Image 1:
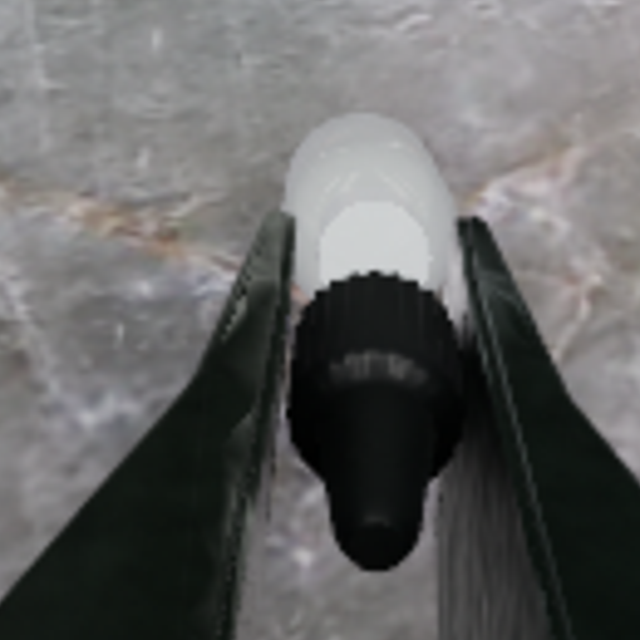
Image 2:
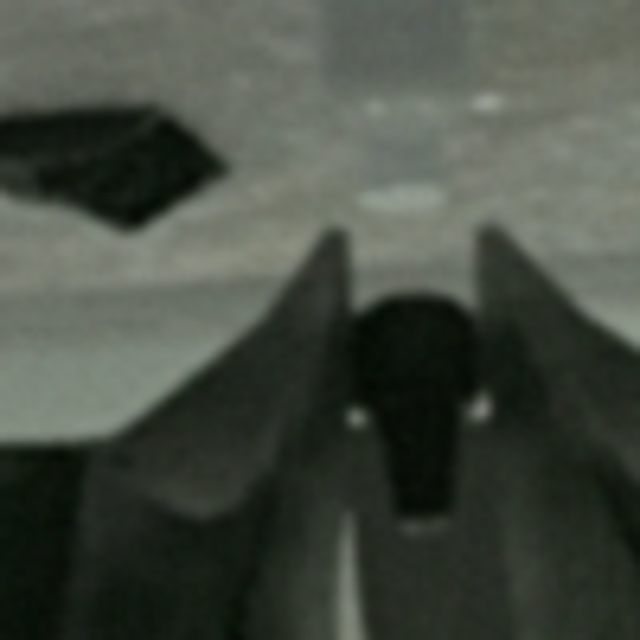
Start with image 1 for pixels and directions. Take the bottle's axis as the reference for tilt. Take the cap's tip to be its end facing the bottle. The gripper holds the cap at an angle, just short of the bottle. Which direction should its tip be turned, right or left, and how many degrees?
Left, 2 degrees
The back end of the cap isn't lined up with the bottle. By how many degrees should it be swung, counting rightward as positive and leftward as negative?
+2°
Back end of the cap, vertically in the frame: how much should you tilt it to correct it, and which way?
20°, up
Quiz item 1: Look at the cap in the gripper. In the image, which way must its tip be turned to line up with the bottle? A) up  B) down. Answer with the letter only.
B
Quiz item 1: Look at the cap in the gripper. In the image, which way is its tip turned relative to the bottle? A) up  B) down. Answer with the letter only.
A
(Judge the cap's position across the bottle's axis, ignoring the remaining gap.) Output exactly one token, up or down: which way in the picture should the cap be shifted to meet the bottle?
up
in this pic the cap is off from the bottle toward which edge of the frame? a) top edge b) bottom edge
b
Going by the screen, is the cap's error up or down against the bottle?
The error is down on the screen.
